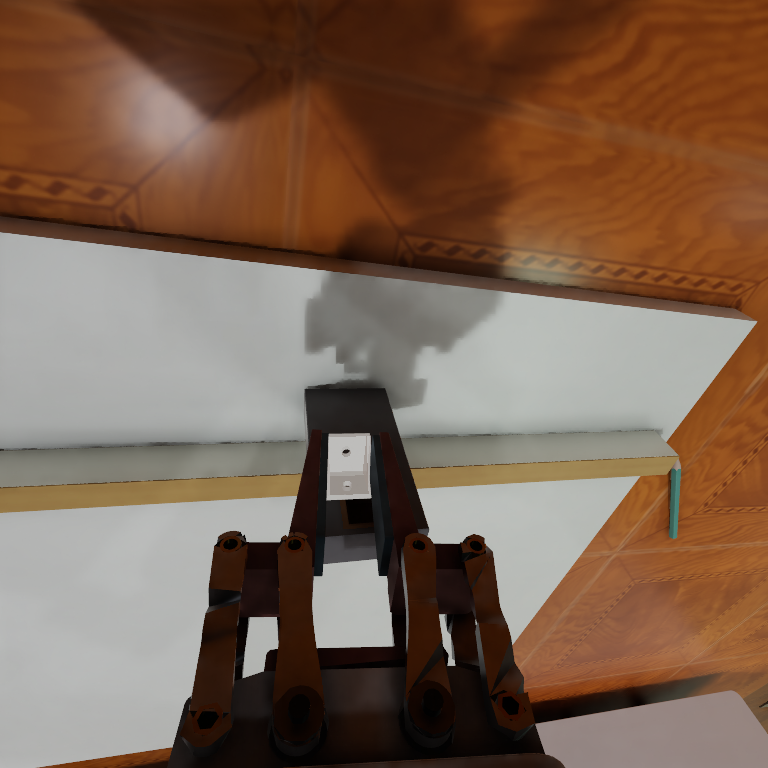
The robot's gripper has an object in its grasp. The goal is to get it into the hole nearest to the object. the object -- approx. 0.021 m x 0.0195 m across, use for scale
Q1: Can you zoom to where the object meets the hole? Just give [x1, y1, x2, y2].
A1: [250, 420, 440, 610]
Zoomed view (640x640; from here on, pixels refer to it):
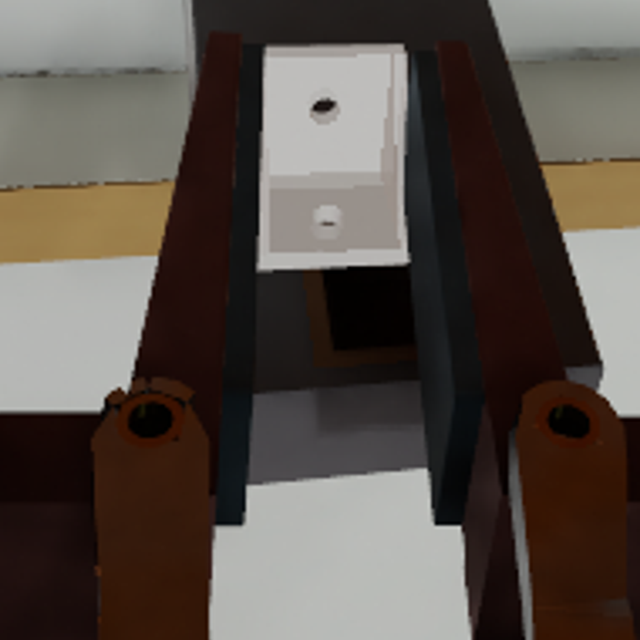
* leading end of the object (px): [324, 220]
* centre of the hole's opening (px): [404, 280]
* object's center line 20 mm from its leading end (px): [335, 97]
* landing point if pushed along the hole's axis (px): [320, 257]
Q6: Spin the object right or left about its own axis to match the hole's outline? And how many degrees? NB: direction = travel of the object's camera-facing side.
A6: right, 1°
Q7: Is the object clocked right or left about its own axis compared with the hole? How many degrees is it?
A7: left, 1°
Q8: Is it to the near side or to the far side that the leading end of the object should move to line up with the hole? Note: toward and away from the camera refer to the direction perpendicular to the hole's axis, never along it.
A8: near side
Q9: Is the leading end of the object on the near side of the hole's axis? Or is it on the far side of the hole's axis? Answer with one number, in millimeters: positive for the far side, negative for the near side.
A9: 2.0
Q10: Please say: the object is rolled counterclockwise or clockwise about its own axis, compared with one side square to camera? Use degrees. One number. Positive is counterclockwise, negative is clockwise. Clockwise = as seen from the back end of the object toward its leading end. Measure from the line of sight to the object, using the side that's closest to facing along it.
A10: 10
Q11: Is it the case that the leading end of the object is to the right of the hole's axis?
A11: no
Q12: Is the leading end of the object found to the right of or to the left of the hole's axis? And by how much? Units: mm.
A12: left, 12.2 mm
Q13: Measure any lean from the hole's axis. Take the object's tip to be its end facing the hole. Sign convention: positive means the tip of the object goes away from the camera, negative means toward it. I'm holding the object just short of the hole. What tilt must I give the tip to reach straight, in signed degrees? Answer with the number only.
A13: 11
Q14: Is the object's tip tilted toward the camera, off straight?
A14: Yes.
